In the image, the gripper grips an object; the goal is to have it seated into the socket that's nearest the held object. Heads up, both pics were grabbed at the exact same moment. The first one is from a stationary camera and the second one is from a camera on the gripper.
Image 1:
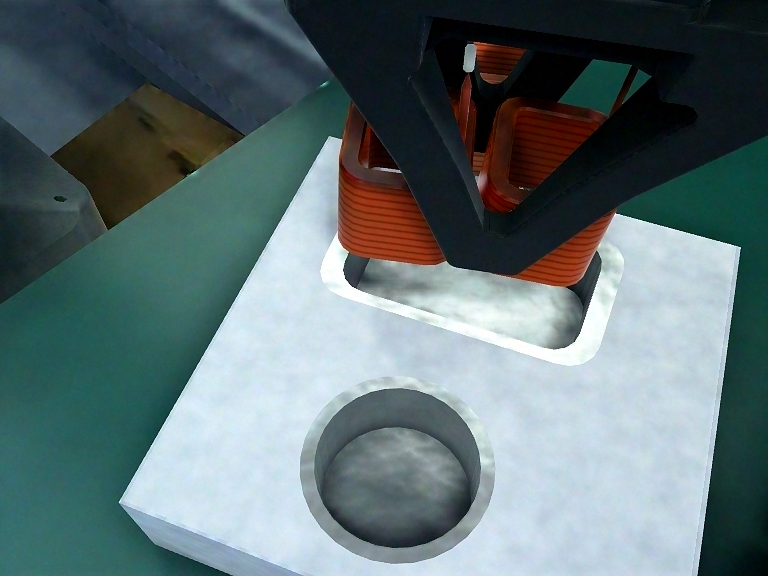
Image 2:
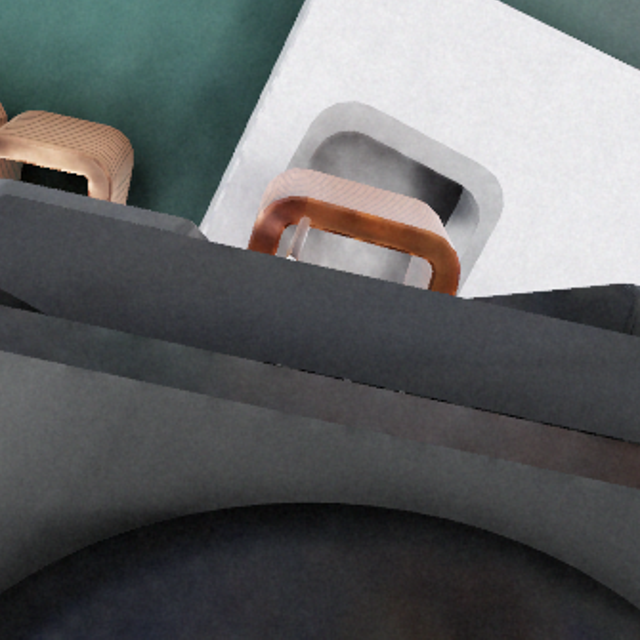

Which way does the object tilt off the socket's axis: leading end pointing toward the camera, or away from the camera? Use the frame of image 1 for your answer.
toward
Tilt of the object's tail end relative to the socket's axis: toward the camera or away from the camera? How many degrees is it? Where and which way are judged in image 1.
2° away
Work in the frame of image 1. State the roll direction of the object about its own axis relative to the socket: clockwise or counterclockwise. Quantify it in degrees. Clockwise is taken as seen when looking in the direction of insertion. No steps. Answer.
13° counterclockwise
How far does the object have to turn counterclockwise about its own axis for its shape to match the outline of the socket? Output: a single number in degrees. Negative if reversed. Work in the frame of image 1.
-13
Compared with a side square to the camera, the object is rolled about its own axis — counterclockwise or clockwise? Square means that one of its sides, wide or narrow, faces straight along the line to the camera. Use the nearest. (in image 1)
counterclockwise
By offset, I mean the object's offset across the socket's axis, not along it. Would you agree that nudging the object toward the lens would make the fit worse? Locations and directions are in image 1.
No
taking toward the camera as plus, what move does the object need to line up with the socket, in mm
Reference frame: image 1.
+3 mm
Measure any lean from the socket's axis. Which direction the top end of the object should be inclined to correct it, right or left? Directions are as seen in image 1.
It should be inclined to the left.
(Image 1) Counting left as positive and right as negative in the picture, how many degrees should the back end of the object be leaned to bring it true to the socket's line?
4°
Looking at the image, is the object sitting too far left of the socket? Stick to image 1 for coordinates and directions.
Yes
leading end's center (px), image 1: x=465, y=217
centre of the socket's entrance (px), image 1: x=472, y=263
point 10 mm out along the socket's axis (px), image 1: x=477, y=236
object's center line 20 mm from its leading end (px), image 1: x=481, y=151
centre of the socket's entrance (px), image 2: x=341, y=294
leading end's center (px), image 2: x=322, y=335
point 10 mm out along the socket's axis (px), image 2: x=343, y=316
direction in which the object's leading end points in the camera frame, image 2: [-0.02, -0.20, 0.98]
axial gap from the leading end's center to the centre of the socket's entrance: 12 mm
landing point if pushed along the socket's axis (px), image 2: x=321, y=306
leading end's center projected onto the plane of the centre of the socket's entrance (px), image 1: x=460, y=251
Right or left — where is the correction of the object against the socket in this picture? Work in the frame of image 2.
Right
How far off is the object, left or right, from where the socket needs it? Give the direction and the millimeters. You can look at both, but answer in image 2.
4 mm left
